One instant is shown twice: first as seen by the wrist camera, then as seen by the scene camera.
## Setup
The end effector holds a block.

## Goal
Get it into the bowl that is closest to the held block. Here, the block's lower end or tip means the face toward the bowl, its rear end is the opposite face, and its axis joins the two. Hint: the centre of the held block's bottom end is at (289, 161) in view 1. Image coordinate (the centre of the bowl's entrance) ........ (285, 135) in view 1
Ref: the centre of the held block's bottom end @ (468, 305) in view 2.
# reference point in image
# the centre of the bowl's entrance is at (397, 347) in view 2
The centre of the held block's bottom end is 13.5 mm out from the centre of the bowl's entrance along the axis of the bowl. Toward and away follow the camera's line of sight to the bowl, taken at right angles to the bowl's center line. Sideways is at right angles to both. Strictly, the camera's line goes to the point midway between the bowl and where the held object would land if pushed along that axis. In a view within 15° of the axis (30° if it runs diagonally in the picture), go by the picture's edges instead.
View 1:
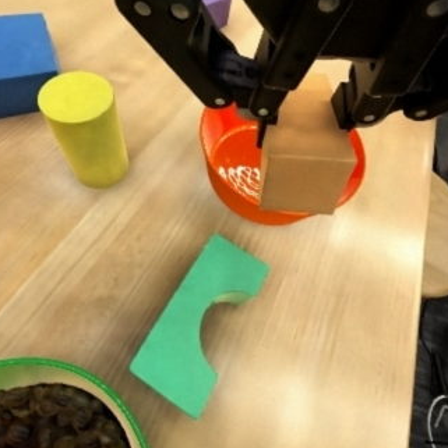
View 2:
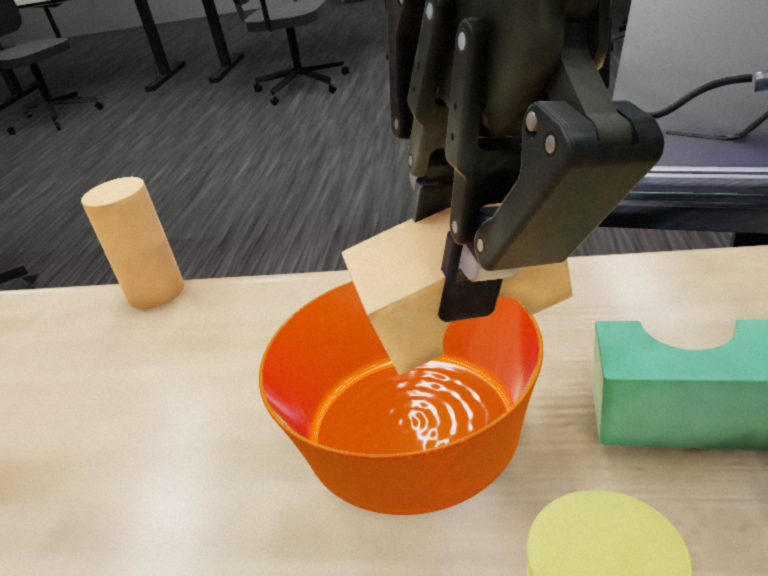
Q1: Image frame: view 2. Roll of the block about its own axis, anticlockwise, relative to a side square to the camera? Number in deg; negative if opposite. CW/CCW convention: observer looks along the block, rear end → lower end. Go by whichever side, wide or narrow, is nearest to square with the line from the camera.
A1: 9.7
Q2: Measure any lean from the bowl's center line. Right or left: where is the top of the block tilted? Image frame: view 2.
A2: left
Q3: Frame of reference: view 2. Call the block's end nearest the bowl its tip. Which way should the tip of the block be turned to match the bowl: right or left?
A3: Left
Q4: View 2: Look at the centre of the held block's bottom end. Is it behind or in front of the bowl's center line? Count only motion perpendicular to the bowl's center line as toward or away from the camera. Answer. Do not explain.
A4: behind
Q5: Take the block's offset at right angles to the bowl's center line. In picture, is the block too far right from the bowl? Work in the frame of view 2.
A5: Yes
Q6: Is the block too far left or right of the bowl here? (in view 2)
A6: right
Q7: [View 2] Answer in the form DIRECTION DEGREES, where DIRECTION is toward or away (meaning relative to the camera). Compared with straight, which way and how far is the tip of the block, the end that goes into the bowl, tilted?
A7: away 11.8
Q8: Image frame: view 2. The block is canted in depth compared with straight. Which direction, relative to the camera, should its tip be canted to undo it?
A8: Toward the camera
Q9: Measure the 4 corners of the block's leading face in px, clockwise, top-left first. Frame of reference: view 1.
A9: (257, 122), (311, 125), (332, 215), (258, 210)
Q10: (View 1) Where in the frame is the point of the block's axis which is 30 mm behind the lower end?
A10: (299, 121)
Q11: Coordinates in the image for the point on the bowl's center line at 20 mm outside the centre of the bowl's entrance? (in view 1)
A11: (295, 116)
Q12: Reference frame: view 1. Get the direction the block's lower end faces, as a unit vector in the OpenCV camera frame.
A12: [-0.03, 0.71, 0.70]
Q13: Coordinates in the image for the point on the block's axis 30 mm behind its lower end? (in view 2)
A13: (452, 255)
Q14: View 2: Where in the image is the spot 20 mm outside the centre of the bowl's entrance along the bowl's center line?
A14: (391, 309)
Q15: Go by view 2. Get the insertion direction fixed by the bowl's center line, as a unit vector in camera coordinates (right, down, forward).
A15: [0.15, 0.82, 0.56]
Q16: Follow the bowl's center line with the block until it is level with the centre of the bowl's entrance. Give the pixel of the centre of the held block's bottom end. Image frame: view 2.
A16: (470, 330)
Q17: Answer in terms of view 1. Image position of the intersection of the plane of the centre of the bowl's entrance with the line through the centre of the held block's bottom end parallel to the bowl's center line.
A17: (282, 173)
